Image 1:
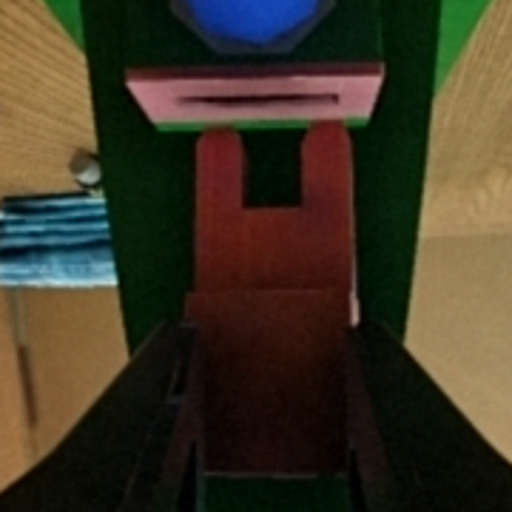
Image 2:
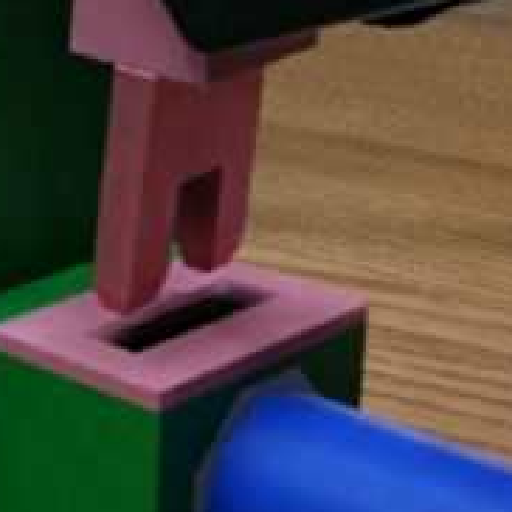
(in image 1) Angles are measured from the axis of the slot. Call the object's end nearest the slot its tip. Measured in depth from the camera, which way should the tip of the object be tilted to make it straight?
Toward the camera
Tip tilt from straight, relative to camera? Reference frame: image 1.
5° away from the camera.
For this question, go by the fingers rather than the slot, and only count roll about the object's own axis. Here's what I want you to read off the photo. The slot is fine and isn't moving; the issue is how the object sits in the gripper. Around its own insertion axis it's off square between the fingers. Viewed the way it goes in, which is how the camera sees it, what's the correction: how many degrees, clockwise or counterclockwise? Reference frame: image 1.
9 degrees clockwise
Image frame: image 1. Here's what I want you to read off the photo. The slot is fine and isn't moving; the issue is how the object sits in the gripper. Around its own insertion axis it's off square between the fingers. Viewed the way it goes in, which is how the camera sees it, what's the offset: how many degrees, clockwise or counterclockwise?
9 degrees counterclockwise
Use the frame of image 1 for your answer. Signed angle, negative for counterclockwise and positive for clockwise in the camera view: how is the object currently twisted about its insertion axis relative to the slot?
-7°
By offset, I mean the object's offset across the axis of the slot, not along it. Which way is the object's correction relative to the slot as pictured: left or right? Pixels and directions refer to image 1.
Left
